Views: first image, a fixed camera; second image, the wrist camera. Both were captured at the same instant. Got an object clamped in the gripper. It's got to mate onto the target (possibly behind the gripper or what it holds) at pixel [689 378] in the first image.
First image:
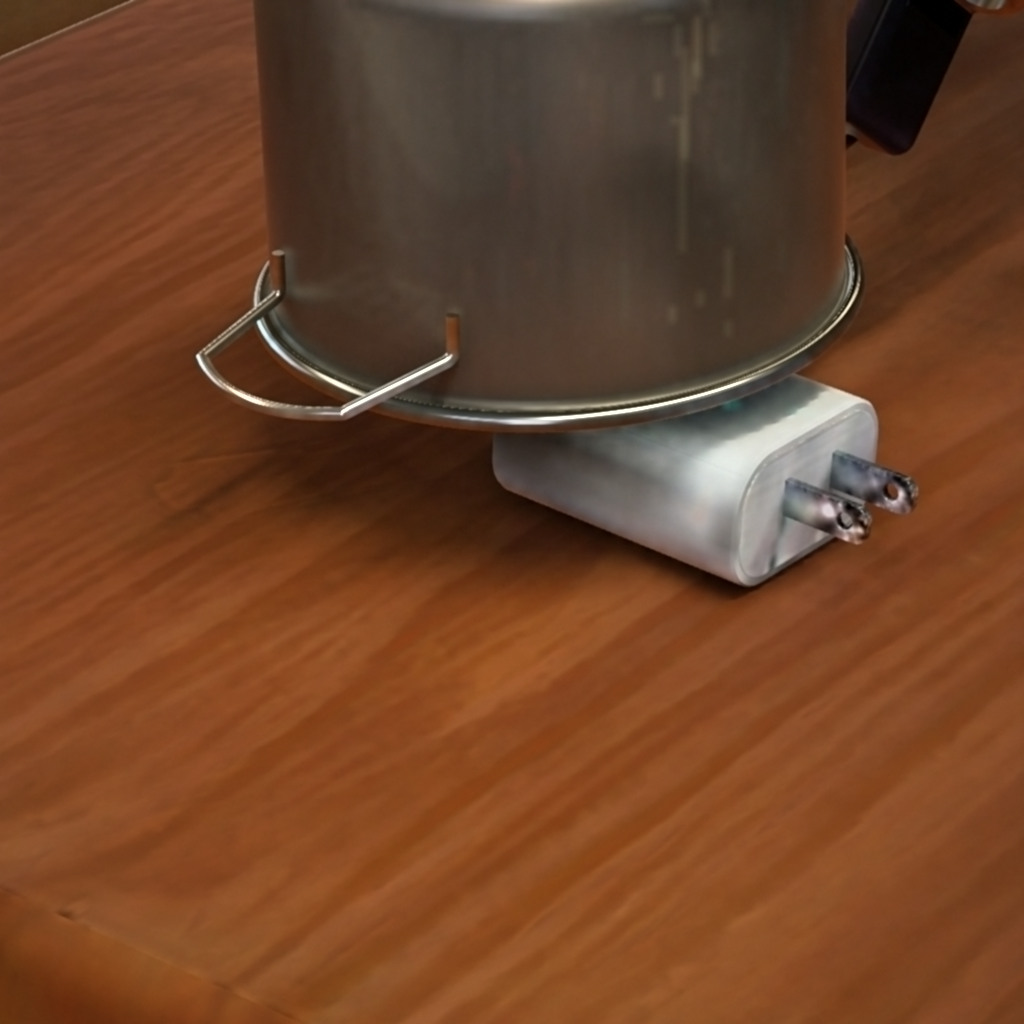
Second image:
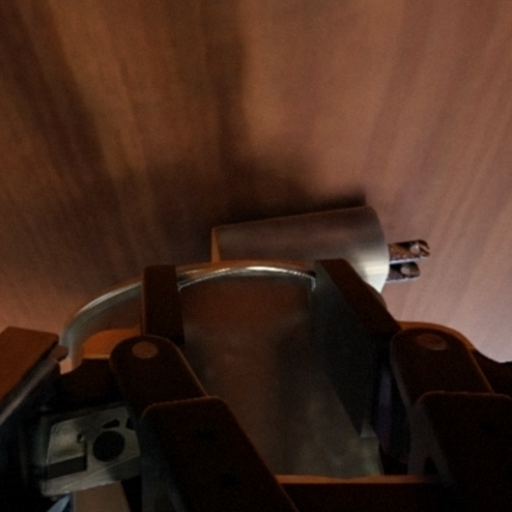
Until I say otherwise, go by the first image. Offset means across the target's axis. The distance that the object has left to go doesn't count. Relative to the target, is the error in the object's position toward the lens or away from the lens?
Away from the lens

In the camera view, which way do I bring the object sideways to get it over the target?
To the right

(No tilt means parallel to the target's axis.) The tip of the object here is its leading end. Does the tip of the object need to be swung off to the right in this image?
No.
